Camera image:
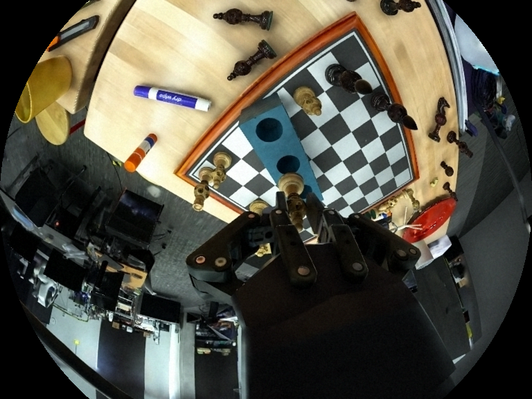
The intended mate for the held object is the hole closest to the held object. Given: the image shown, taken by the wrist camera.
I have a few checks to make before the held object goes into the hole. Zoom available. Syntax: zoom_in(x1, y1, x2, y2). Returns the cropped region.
zoom_in(200, 110, 340, 250)
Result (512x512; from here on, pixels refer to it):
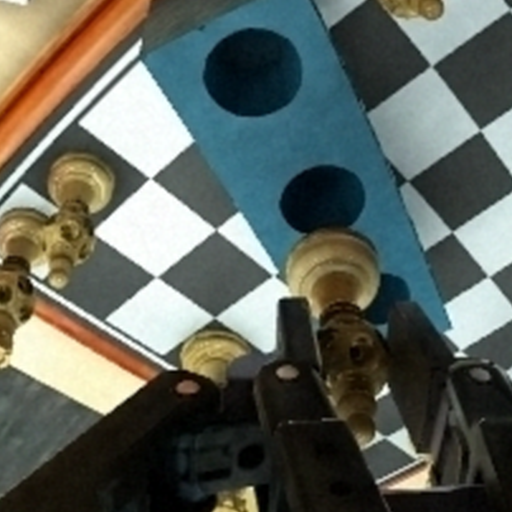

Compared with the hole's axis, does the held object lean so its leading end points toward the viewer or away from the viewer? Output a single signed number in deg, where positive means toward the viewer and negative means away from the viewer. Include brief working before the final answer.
If it were straight, the held object would be seen about 42° from end-on
It's seen about 35° from end-on
Its back end leans 42 - 35 = 7° toward the viewer, so its leading end points away from the viewer
So: -7

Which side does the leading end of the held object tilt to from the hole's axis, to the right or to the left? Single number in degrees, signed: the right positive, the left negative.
1

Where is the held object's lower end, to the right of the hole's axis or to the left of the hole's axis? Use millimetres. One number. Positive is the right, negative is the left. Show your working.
Leading end at [332, 266], hole at [323, 201]
Gap along the axis ≈ 35.5 mm
Pushed straight in, it lands at [316, 197]
Its miss has a component of 5.5 px to the left
Scale that way ≈ 2.95 px/mm
Offset = 5.5 / 2.95 = 1.9 mm
So: -1.9
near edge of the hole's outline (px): [314, 166]
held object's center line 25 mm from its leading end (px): [342, 319]
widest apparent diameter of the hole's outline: 87 px
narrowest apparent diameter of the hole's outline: 69 px
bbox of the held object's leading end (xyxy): [284, 225, 379, 304]
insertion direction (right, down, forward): [-0.05, -0.72, 0.69]
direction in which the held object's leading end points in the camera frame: [0.00, -0.63, 0.78]
